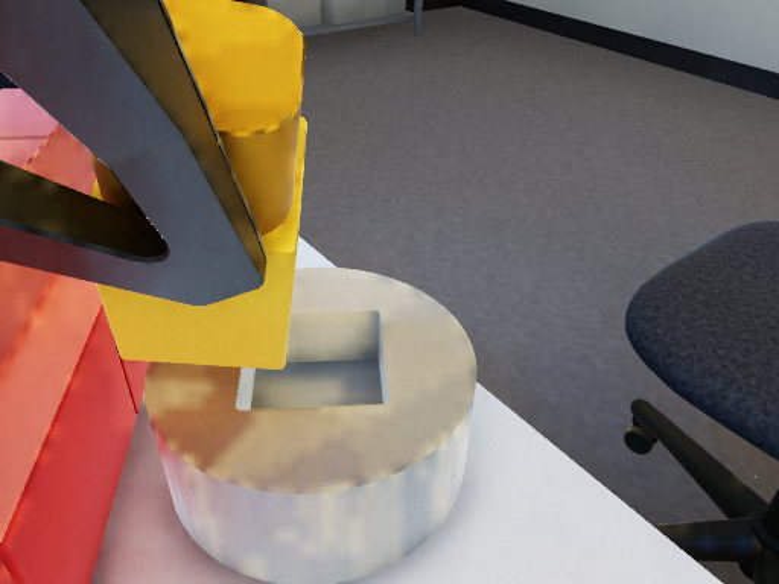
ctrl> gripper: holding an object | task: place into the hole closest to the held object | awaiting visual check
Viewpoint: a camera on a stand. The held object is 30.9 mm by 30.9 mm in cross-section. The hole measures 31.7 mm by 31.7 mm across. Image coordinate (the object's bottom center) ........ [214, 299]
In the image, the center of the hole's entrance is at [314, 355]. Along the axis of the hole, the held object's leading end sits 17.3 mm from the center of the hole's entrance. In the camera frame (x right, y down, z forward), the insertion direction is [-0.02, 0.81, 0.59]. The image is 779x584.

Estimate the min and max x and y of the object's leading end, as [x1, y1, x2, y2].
[118, 233, 295, 371]
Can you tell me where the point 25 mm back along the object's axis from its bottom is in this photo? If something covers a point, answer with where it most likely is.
[208, 219]
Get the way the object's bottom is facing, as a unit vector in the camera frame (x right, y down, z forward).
[-0.18, 0.56, 0.81]
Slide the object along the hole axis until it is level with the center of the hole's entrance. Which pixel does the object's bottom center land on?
[225, 361]
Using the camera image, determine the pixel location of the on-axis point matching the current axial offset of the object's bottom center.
[310, 293]
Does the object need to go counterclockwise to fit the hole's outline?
Yes
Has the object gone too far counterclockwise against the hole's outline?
No
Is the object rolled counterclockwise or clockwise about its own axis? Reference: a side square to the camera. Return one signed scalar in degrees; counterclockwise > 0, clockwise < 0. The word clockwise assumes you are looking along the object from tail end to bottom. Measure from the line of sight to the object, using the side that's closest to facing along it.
-11
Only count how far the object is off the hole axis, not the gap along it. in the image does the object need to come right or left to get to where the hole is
right
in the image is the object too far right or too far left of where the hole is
too far left
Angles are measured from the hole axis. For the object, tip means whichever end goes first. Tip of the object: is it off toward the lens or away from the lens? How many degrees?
Away from the lens, 21°
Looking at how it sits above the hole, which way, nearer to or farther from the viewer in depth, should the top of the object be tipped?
Away from the viewer
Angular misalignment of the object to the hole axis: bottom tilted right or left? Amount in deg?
5 degrees left
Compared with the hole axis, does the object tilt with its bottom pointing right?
No
